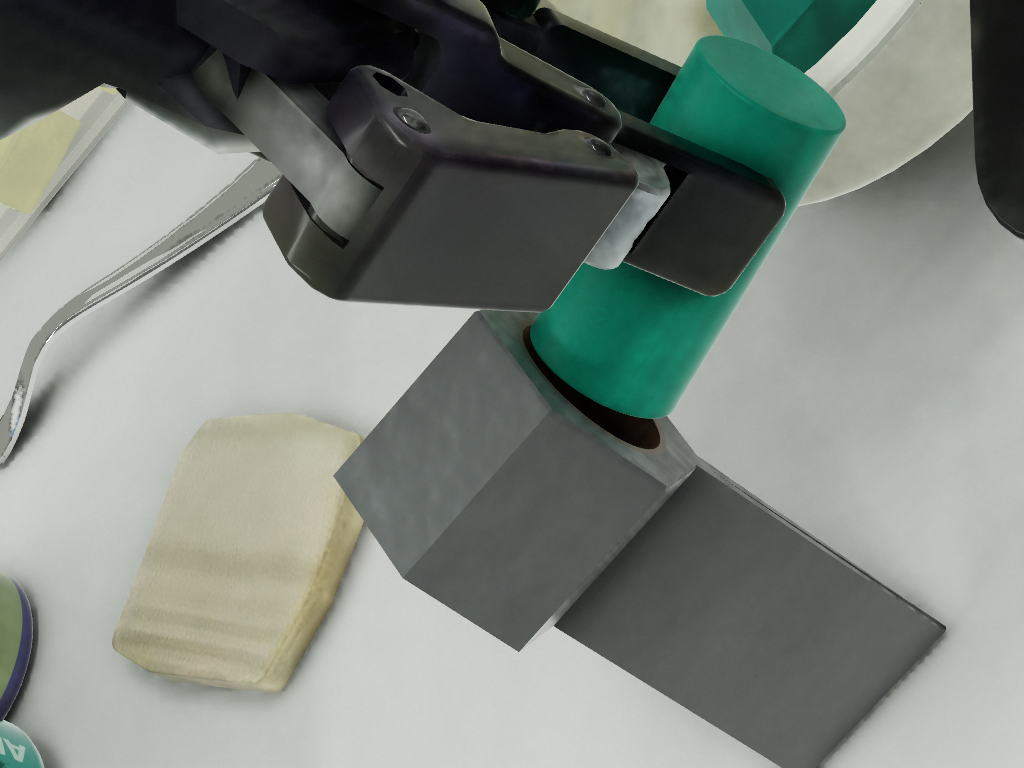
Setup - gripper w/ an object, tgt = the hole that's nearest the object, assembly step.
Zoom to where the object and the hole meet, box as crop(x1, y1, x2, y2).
crop(390, 0, 920, 530)
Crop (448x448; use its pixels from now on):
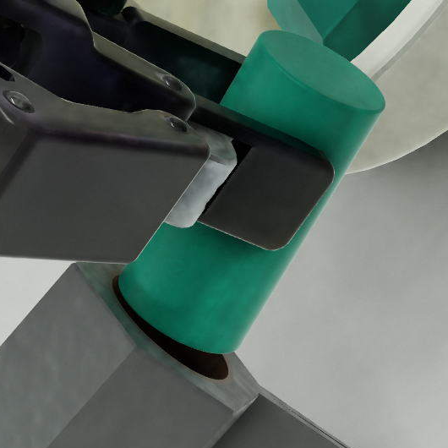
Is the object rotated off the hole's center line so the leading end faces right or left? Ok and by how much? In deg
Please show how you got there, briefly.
Leading end at [179, 312]
50 mm back along its center line: [299, 109]
If it were straight, that would be at [340, 129]
The difference has a component of 43.6 px left
At about 5.09 px/mm, that's 43.6 / 5.09 = 8.6 mm
Its tail end leans asin(8.6 / 50) = 10° that way, so its leading end points right
Answer: right, 10°
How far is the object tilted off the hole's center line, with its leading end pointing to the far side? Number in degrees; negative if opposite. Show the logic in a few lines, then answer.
If it were straight, the object would be seen about 74° from end-on
It's seen about 67° from end-on
Its tail end leans 74 - 67 = 7° to the near side, so its leading end points to the far side
Answer: 7
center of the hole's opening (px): [170, 326]
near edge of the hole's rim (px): [155, 343]
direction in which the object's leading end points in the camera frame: [-0.46, 0.79, 0.40]
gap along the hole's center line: 3.6 mm
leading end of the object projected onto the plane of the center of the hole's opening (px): [167, 324]
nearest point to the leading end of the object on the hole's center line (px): [181, 314]
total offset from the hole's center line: 0.7 mm
